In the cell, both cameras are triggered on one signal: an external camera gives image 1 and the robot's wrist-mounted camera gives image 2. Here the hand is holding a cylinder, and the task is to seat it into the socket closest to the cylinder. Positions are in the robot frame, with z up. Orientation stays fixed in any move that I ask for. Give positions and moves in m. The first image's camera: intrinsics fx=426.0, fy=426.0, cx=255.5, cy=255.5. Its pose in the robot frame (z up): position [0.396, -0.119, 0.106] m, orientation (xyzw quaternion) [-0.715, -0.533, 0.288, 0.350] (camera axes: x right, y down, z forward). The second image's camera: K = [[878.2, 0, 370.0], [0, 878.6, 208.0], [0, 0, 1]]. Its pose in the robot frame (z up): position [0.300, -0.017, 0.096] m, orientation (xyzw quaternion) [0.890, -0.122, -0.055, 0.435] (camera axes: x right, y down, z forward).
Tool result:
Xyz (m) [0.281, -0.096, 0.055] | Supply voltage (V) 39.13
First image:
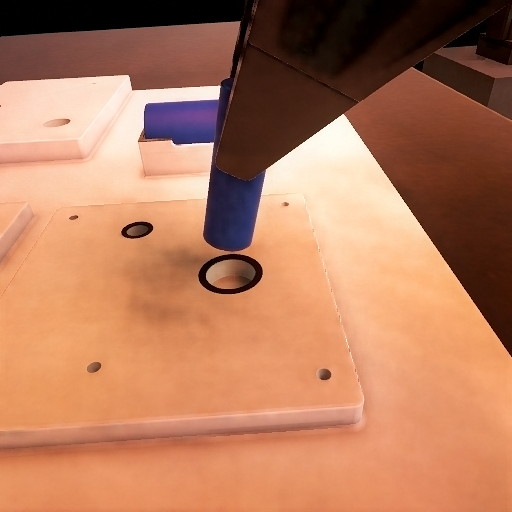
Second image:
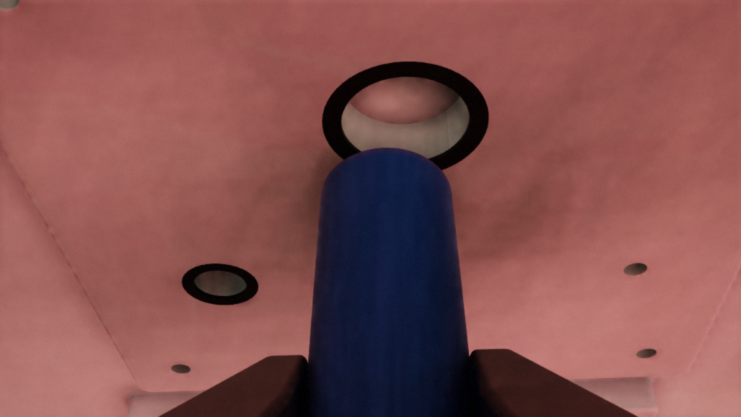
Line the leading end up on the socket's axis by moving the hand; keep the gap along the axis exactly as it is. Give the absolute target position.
[0.284, -0.097, 0.055]
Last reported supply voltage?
39.13 V
